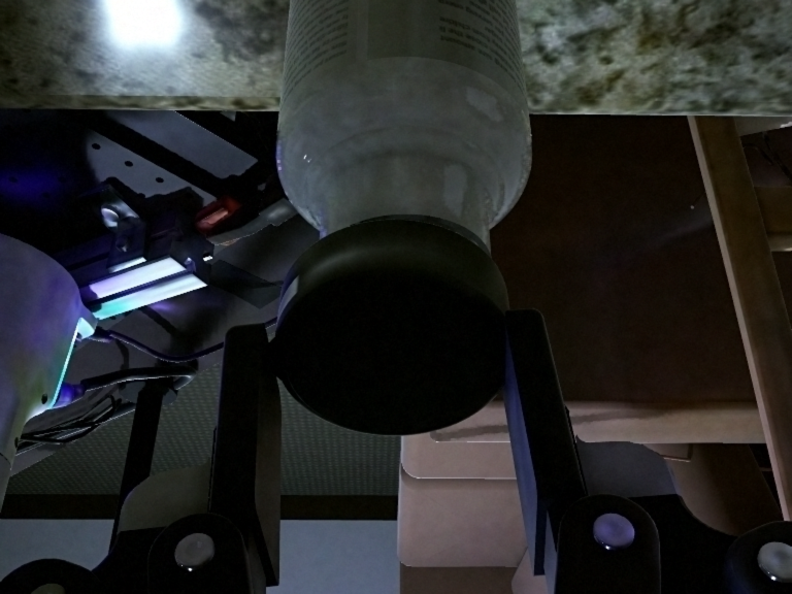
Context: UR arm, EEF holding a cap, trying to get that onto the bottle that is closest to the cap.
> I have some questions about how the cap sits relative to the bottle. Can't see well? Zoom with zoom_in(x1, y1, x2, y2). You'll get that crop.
zoom_in(210, 140, 520, 450)
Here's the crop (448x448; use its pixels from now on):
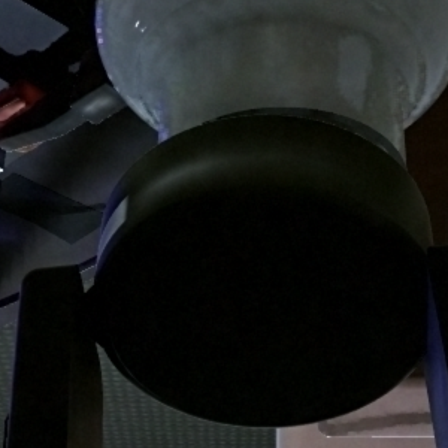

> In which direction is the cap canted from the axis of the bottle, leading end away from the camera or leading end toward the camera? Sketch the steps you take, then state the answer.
Leading end at (266, 241)
10 mm back along its center line: (266, 301)
If it were straight, that would be at (266, 313)
The difference has a component of 10.1 px toward the camera
At about 4.09 px/mm, that's 10.1 / 4.09 = 2.5 mm
Its tail end leans asin(2.5 / 10) = 14° that way, so its leading end points away from the camera
So: Away

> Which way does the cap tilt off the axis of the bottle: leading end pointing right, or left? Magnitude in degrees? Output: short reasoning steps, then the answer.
Leading end at (266, 241)
10 mm back along its center line: (266, 301)
If it were straight, that would be at (266, 313)
The difference has a component of 0.8 px right
At about 8.52 px/mm, that's 0.8 / 8.52 = 0.1 mm
Its tail end leans asin(0.1 / 10) = 1° that way, so its leading end points left
So: 1 deg left
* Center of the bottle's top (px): (281, 184)
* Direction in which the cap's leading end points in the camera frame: [-0.01, -0.69, 0.73]
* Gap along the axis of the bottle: 8.4 mm
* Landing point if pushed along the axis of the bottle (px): (266, 184)
